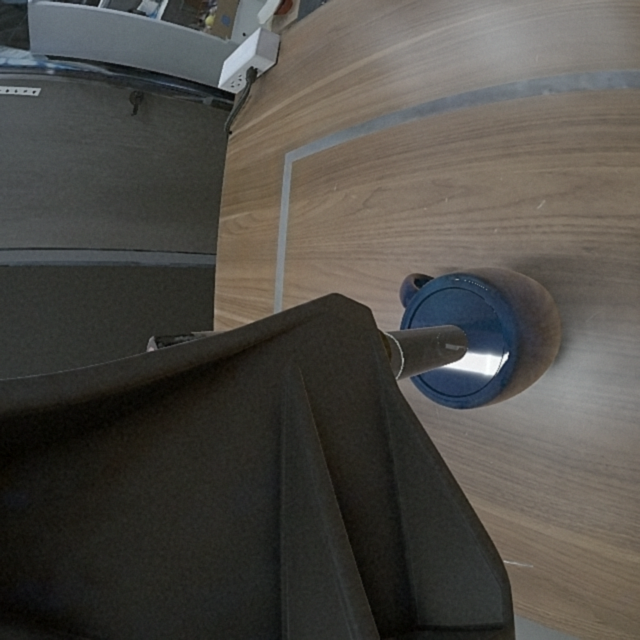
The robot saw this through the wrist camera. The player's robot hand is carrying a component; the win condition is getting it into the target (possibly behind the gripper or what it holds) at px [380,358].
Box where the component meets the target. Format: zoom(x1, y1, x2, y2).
zoom(310, 250, 480, 420)
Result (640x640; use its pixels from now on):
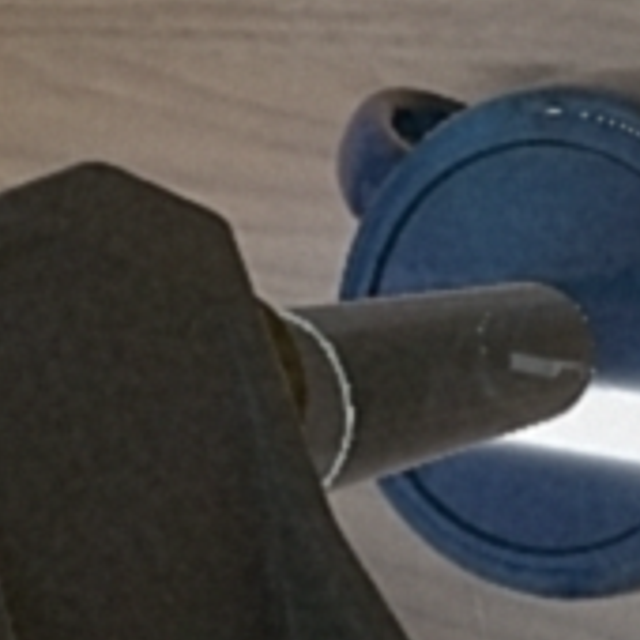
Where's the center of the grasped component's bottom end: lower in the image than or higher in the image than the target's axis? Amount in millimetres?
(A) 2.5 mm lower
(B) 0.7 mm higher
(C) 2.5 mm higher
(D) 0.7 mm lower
C
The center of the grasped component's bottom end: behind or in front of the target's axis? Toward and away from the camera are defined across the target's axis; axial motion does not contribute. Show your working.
Leading end at [228, 387], target at [266, 409]
Gap along the axis ≈ 17.4 mm
Pushed straight in, it lands at [354, 364]
Its miss has a component of 93.8 px toward the viewer
Scale that way ≈ 8.79 px/mm
Offset = 93.8 / 8.79 = 10.7 mm
Final answer: In front
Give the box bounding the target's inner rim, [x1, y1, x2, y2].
[195, 313, 345, 502]
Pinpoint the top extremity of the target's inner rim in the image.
[249, 315]
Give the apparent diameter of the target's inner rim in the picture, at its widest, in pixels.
189
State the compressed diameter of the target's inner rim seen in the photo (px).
147
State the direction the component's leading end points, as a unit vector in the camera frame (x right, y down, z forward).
[0.75, -0.04, 0.66]
